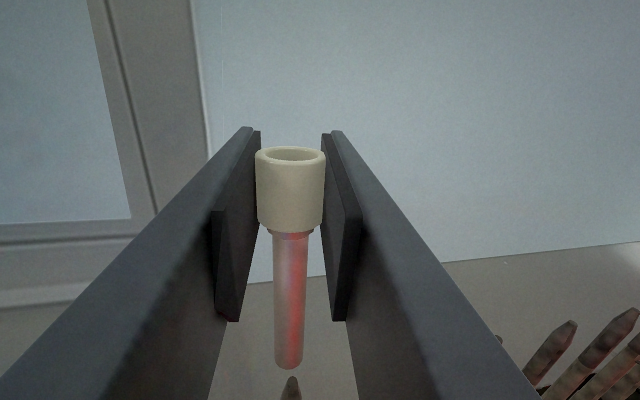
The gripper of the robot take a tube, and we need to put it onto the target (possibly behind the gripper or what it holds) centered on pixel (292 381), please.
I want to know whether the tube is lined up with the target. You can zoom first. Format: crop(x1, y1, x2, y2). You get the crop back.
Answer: crop(230, 270, 360, 400)
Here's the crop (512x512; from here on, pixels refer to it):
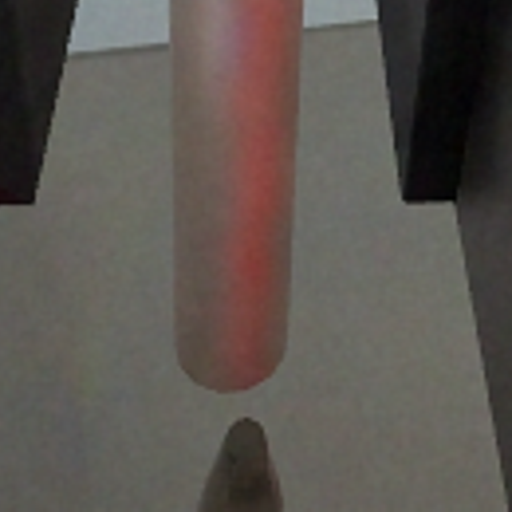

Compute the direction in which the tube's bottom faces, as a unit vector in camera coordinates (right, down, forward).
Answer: [-0.06, 0.92, 0.39]

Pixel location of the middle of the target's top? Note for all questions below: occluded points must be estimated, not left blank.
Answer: [246, 438]

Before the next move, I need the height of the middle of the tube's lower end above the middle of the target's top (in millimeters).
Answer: 2 mm

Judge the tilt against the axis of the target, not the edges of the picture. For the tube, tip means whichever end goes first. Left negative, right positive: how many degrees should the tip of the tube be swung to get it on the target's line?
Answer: -2°

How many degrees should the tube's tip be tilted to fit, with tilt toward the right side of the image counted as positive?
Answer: -2°

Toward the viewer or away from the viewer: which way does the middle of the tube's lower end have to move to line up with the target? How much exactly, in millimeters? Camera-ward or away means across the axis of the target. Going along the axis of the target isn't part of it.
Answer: Toward, 9 mm

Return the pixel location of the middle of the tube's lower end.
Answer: [231, 337]

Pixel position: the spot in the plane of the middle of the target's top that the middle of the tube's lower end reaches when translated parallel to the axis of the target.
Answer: [231, 347]

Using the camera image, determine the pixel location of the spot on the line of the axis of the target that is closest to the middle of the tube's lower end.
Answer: [246, 428]

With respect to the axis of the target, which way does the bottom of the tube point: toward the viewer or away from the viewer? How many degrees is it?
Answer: Toward, 5°
